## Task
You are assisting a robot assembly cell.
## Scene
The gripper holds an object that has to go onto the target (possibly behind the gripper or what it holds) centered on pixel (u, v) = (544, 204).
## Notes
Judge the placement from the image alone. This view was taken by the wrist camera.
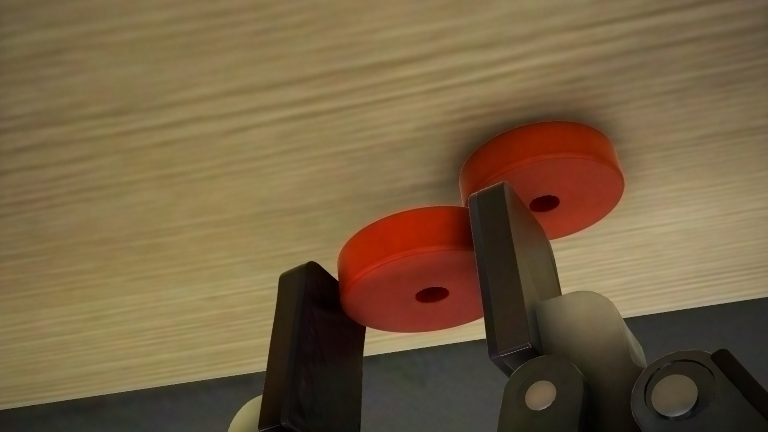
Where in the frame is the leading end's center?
(425, 253)
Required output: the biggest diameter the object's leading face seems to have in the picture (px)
178
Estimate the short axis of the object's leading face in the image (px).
88
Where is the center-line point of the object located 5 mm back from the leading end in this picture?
(428, 274)
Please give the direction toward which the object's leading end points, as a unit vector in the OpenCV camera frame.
[-0.11, -0.83, 0.54]
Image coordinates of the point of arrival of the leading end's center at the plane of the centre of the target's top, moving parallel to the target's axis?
(417, 196)
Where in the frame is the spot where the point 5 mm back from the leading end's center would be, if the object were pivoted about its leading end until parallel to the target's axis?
(428, 274)
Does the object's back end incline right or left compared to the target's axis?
Right
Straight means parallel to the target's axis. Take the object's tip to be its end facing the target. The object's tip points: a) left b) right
a
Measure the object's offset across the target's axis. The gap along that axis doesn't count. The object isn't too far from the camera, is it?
No, it isn't.
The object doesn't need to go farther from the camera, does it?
Yes, it does.
